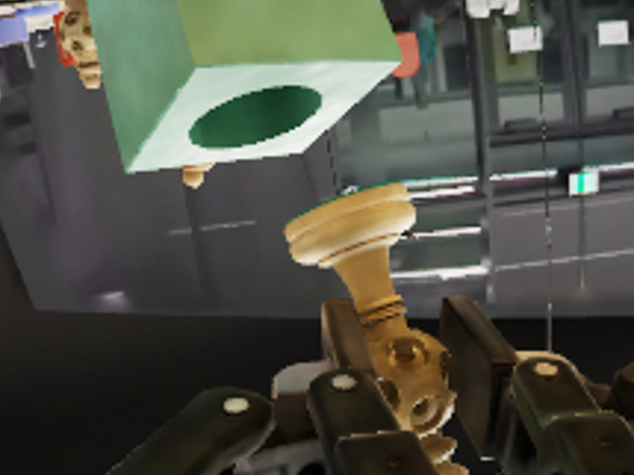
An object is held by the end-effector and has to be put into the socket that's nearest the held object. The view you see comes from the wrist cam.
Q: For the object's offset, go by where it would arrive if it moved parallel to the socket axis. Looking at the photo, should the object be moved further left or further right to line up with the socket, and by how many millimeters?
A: Further left, 13.6 mm
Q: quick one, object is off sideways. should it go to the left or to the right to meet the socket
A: to the left
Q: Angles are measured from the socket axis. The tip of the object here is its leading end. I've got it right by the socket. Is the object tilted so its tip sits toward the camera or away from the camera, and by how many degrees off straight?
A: Tip toward the camera, 3°
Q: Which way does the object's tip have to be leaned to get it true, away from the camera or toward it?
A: Away
